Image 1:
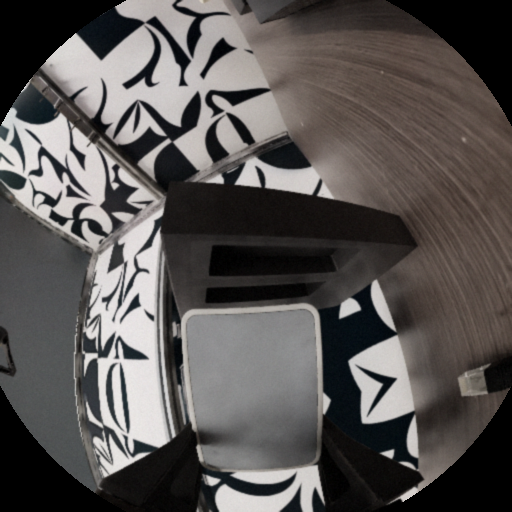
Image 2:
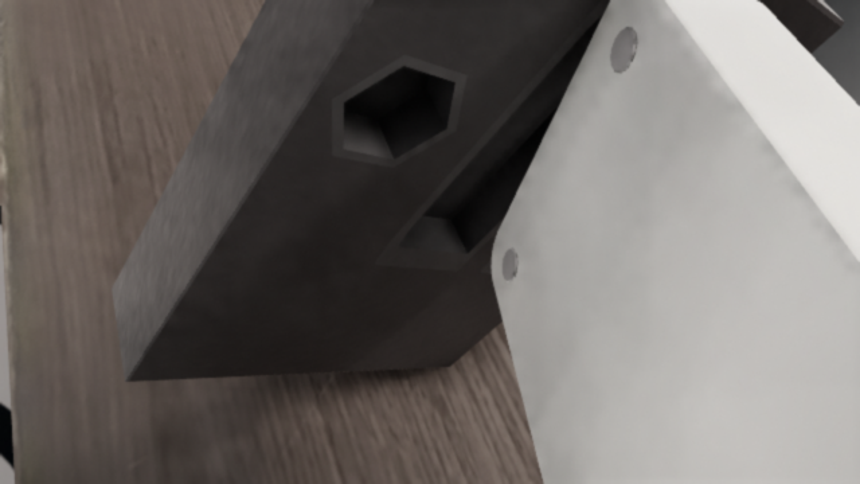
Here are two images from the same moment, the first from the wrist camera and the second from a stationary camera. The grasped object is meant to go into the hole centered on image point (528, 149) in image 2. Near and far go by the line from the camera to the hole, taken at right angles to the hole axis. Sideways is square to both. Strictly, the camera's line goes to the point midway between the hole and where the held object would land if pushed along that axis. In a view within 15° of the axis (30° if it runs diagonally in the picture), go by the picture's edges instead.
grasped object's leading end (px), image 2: (594, 138)
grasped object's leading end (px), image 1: (249, 307)
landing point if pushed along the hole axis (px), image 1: (247, 293)

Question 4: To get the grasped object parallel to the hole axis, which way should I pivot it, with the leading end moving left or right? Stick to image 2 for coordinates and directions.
left

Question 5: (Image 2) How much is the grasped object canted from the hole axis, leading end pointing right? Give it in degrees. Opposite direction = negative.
+5.7

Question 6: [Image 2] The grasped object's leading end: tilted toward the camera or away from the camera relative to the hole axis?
away

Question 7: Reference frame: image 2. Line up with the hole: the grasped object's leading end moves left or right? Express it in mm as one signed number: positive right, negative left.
-12.1
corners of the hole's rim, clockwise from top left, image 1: (206, 287), (326, 281), (308, 296), (205, 303)
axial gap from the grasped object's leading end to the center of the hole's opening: 8.3 mm

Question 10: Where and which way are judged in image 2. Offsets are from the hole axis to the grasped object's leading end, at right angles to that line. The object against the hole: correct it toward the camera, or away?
away

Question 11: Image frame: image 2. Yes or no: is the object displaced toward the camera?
Yes
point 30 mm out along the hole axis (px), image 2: (595, 267)

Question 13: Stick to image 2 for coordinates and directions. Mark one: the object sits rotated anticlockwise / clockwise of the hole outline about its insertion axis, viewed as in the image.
anticlockwise

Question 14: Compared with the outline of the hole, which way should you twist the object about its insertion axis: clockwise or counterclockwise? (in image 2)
Twist it clockwise.
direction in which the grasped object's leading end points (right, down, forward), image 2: [-0.13, -0.72, 0.68]
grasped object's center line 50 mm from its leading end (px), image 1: (255, 395)
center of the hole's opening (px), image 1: (267, 293)
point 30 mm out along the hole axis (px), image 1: (278, 344)
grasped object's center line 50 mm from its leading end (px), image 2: (696, 354)
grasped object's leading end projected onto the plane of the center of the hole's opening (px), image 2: (575, 108)
